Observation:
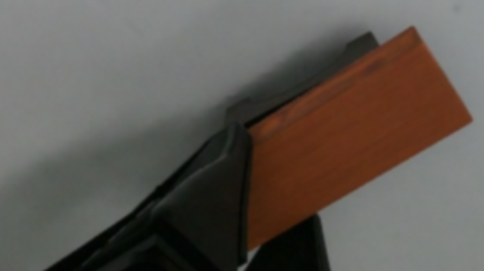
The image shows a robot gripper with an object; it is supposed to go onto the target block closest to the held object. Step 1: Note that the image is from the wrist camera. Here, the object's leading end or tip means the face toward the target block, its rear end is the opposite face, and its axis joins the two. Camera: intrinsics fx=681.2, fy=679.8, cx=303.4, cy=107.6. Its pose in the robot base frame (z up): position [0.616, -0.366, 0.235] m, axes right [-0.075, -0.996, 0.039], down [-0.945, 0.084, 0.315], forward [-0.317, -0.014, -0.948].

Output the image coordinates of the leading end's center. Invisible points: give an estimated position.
[312, 139]
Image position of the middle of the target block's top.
[321, 131]
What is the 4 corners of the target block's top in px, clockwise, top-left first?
[217, 136], [383, 48], [424, 126], [264, 209]
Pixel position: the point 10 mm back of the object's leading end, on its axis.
[313, 156]
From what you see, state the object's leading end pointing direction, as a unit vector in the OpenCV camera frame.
[-0.04, -0.46, 0.89]
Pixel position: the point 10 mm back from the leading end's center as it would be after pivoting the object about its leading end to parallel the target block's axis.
[313, 151]
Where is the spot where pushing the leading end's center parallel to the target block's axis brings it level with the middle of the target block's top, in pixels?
[310, 126]
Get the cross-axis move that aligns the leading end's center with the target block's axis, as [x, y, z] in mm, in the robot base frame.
[-2.4, -3.5, 0.0]
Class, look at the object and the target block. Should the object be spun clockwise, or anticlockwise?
clockwise
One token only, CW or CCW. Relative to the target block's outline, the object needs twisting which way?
CW
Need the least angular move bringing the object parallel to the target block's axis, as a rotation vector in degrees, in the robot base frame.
[1, 9, 0]
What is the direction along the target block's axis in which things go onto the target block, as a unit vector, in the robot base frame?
[0.00, 0.00, -1.00]
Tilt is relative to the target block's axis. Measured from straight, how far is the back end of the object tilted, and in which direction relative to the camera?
9°, away from the camera
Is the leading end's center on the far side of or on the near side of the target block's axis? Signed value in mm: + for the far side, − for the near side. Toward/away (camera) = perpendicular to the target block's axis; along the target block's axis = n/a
-2.6
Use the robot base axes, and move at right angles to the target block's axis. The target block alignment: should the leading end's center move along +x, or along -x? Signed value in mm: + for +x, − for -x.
-2.4
